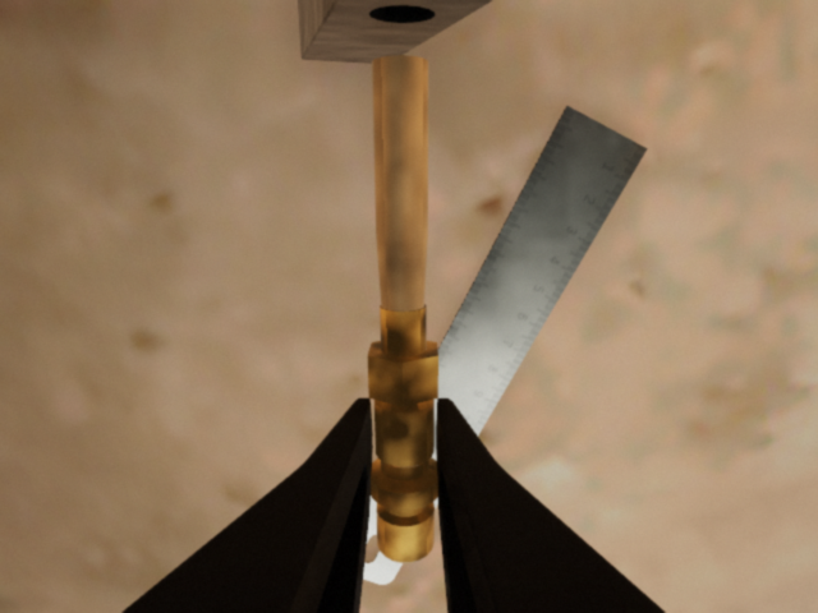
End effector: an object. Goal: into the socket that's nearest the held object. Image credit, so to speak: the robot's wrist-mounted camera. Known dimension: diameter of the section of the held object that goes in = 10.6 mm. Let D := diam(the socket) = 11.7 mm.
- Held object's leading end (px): (400, 62)
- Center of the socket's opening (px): (402, 14)
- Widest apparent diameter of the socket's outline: 66 px
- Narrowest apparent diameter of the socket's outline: 17 px
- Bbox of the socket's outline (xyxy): [368, 5, 435, 22]
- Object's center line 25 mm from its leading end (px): (401, 197)
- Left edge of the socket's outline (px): (368, 14)
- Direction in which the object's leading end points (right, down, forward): [-0.01, -0.97, -0.25]
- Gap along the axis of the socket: 7.3 mm
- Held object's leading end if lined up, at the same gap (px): (402, 59)
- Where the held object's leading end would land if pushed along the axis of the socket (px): (400, 18)
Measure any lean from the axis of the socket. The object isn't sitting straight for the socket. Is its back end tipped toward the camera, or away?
Toward
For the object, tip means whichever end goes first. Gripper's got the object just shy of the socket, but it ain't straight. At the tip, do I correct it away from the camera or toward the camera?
Toward
